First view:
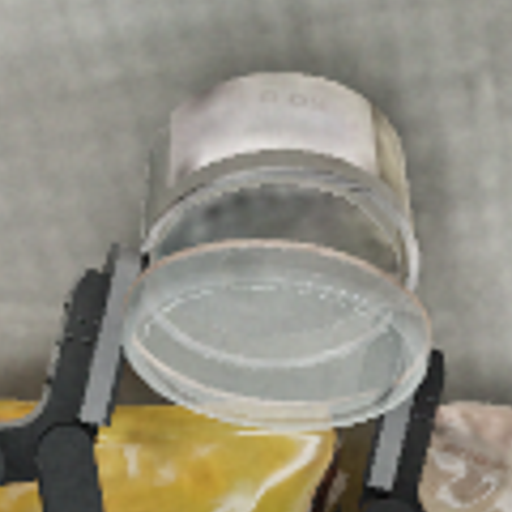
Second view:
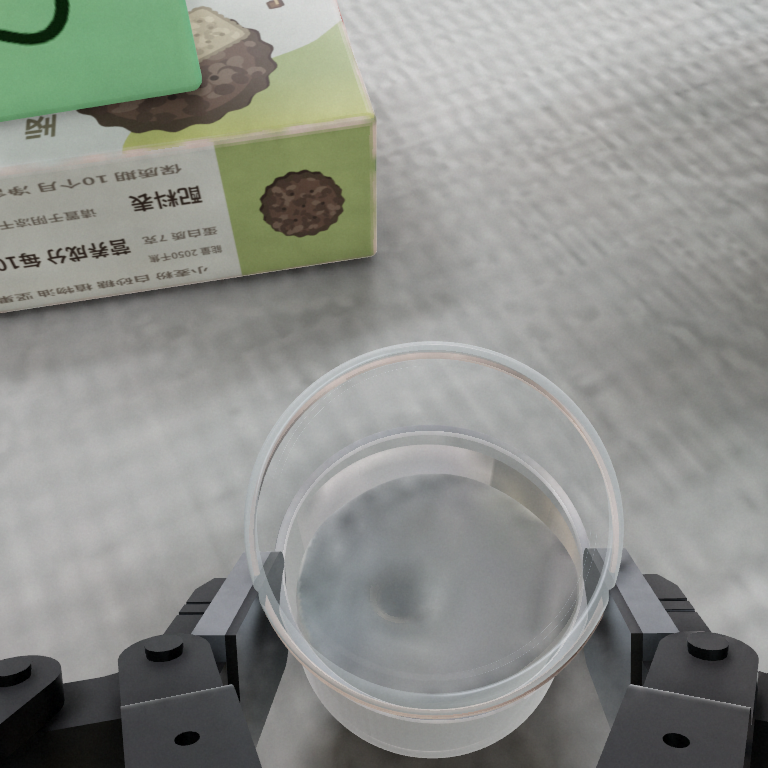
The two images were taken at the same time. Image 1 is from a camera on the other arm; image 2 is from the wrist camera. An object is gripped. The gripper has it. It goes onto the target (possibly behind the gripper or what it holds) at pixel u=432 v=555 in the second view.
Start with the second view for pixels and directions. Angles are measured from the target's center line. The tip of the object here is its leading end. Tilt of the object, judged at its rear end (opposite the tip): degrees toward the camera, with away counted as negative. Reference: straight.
13.1°
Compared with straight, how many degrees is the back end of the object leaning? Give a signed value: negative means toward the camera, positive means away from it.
-13.1°
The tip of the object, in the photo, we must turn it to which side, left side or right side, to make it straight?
left
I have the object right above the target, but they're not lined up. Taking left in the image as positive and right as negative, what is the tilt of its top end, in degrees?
2.0°
